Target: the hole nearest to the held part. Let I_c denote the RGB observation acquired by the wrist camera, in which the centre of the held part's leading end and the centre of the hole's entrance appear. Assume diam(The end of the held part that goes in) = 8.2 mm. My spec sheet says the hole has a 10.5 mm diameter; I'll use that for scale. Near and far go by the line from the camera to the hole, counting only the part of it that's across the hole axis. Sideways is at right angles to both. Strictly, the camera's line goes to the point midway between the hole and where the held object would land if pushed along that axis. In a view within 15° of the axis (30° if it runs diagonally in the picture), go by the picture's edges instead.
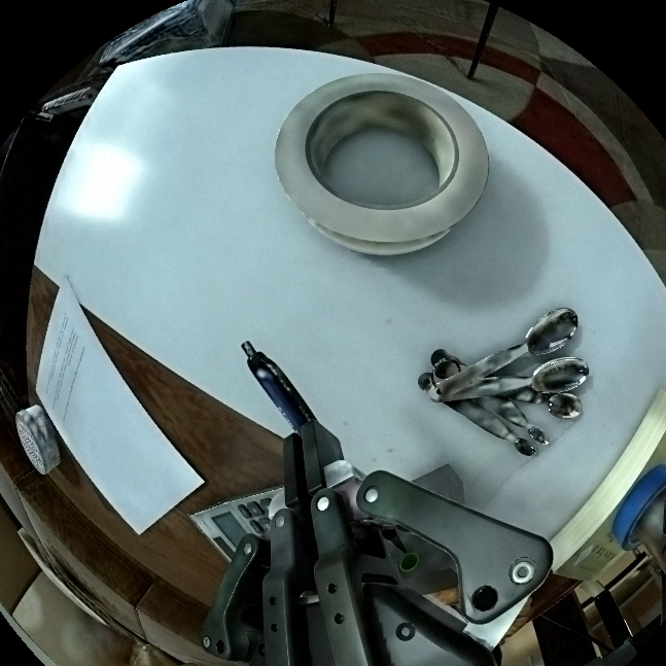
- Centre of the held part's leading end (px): [405, 552]
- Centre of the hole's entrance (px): [409, 562]
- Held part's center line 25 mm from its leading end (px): [383, 526]
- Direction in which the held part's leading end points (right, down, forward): [0.58, 0.81, 0.05]
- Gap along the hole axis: 0 mm
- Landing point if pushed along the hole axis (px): [405, 552]
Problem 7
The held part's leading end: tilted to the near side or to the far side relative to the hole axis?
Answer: Near side
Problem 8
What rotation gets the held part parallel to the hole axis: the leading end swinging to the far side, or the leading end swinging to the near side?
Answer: Far side
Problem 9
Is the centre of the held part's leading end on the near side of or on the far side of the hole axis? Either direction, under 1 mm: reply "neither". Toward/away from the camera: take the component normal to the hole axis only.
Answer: Far side
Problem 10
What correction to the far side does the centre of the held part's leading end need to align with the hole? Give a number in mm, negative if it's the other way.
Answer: -7
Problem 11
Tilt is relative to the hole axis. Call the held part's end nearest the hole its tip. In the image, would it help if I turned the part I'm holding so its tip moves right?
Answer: Yes
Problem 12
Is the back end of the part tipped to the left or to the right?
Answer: right
